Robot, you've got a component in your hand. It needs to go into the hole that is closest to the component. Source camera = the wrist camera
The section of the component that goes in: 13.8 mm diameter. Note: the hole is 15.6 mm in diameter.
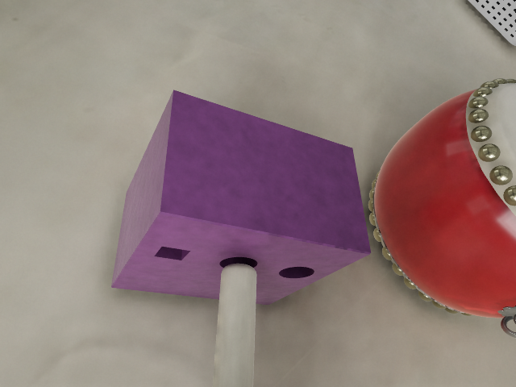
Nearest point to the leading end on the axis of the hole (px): (238, 274)
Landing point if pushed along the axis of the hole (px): (239, 257)
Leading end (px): (239, 267)
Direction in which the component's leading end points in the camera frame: [0.03, -0.86, 0.51]
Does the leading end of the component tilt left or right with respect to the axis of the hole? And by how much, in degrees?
Right, 3 degrees
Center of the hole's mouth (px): (238, 263)
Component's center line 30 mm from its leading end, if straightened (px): (239, 349)
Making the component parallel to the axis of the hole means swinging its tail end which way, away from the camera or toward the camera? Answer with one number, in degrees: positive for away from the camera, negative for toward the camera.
1
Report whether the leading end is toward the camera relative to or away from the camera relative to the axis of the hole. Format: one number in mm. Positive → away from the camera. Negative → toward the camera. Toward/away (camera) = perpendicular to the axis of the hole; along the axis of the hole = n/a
-7.6
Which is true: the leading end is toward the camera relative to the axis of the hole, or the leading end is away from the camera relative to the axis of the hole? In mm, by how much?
Toward, 7.6 mm
